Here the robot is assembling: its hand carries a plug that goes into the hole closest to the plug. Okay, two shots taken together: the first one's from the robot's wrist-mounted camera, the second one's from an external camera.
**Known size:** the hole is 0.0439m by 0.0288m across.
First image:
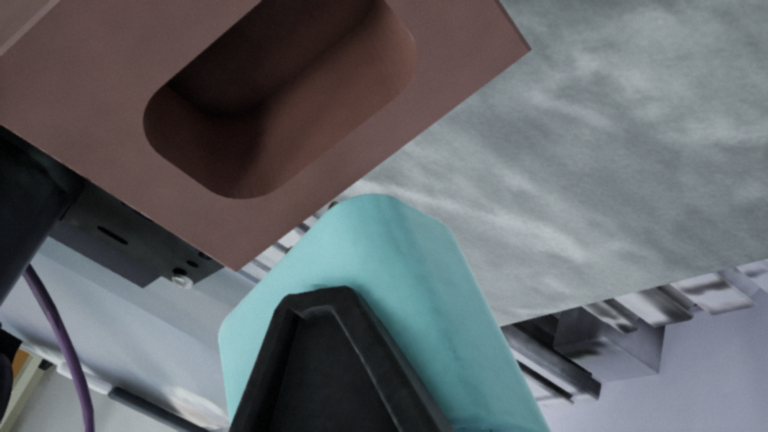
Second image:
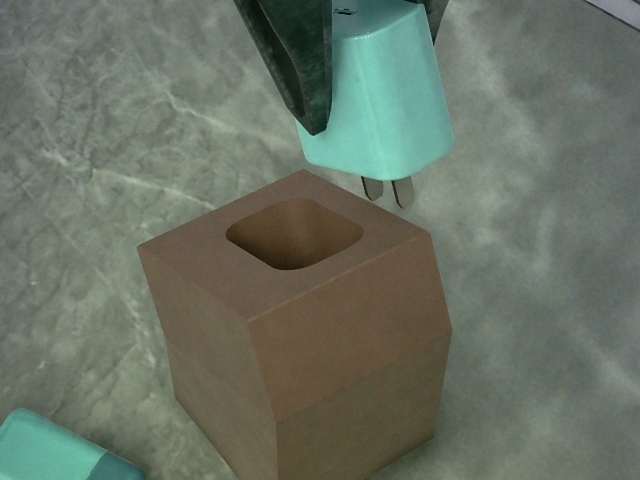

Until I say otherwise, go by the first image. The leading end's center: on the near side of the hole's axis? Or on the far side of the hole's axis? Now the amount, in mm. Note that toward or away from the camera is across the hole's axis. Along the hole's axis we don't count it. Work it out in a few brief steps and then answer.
The first image: leading end at [317, 228], hole at [283, 93]
The second image: leading end at [392, 202], hole at [293, 232]
Let g be the gap along the axis, d the offset away from the first image's camera, and s the offset to the right in the first image
s ≈ -1.3 mm
In the first image it looks 25.5 mm out along the axis: 0.56 g + 0.83 d + 0.01 s = 25.5
In the second image it looks 1.1 mm out along the axis: 0.9 g - 0.02 d + 0.43 s = 1.1
Solving: g = 2.5 mm, d = 29.1 mm
Answer: Far side, 29.1 mm

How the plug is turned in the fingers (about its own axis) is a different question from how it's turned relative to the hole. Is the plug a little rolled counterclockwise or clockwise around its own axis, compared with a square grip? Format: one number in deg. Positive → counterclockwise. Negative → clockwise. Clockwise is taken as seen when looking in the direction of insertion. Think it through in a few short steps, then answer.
Across its leading end, its midline runs from [294, 253] to [341, 203]
Square in the fingers, that would run from [288, 250] to [346, 206]
So it's rolled about 11° counterclockwise
Answer: 11

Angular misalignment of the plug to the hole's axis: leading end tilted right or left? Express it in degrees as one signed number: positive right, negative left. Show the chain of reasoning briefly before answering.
Leading end at [317, 228]
10 mm back along its center line: [328, 266]
If it were straight, that would be at [329, 266]
The difference has a component of 0.2 px left
At about 5.66 px/mm, that's 0.2 / 5.66 = 0.0 mm
Its tail end leans asin(0.0 / 10) = 0° that way
Answer: 0

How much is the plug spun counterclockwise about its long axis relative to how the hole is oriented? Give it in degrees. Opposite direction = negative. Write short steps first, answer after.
Across its leading end, its midline runs from [294, 253] to [341, 203]
Matched to the hole, that would run from [288, 250] to [346, 206]
So it's rolled about 12° counterclockwise
Answer: 12
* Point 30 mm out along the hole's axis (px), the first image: [322, 215]
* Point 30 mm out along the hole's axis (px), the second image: [267, 137]
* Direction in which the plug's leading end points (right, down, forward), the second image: [0.24, 0.87, 0.44]
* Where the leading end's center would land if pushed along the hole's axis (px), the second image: [393, 210]
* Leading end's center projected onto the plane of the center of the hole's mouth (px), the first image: [314, 219]

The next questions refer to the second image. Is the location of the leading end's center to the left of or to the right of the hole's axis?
Right

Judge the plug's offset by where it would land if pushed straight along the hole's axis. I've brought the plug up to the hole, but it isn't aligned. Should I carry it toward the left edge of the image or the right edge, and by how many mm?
The left edge, 29.0 mm
